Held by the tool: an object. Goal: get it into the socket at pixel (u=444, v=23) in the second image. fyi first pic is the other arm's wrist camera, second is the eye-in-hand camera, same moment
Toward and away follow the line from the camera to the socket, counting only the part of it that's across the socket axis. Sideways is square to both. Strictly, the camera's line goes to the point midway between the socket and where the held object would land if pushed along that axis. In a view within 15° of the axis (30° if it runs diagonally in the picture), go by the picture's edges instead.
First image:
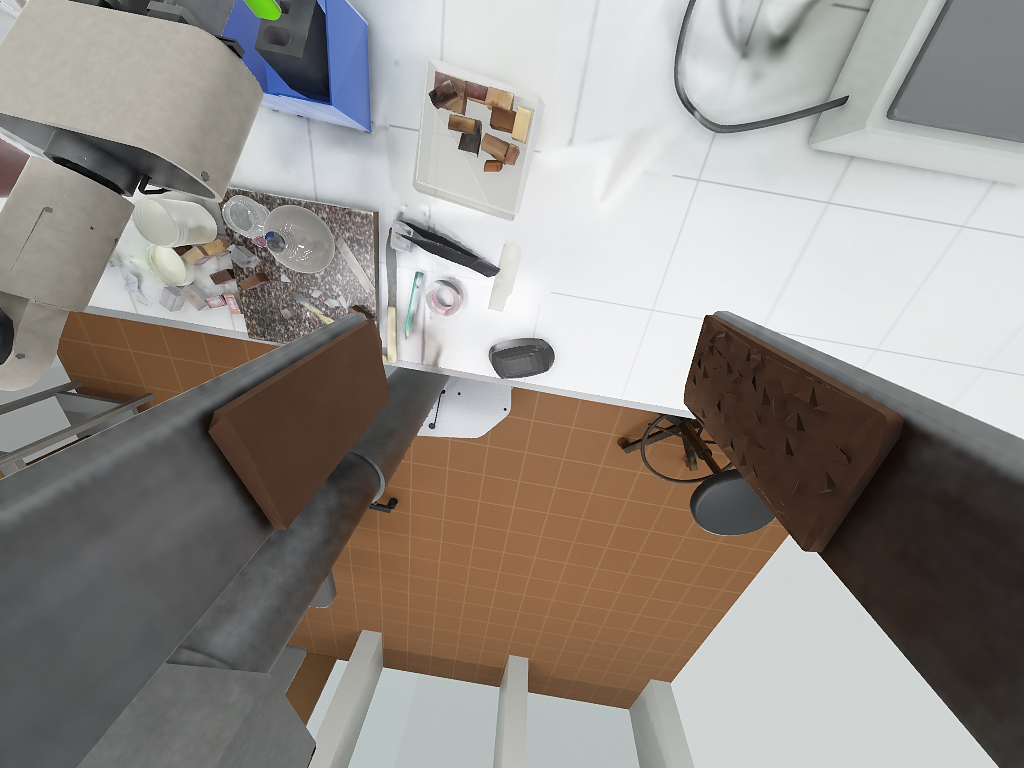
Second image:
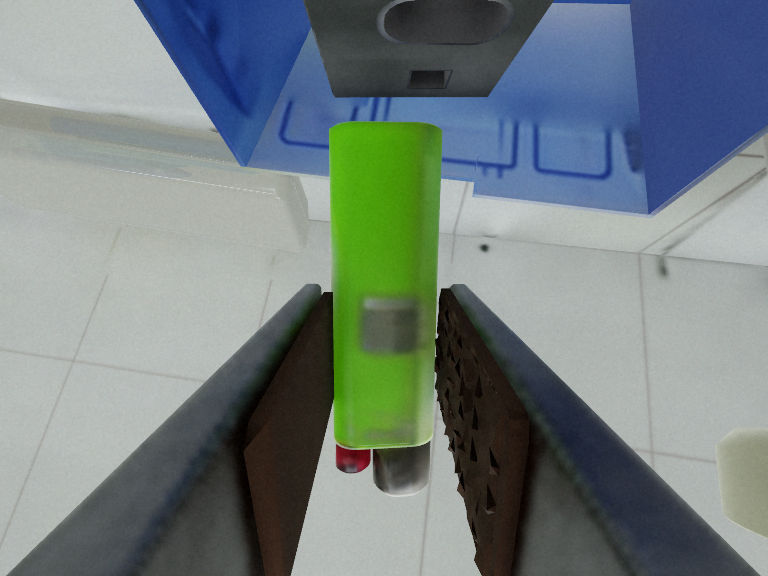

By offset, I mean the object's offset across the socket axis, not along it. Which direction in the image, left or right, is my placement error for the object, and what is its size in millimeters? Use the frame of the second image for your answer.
Left, 12.7 mm

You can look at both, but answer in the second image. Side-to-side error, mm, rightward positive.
-12.7 mm

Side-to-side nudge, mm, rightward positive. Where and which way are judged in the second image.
12.7 mm

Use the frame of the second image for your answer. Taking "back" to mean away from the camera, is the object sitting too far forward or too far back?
too far forward

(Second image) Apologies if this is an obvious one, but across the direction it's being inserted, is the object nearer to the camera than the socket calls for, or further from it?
nearer
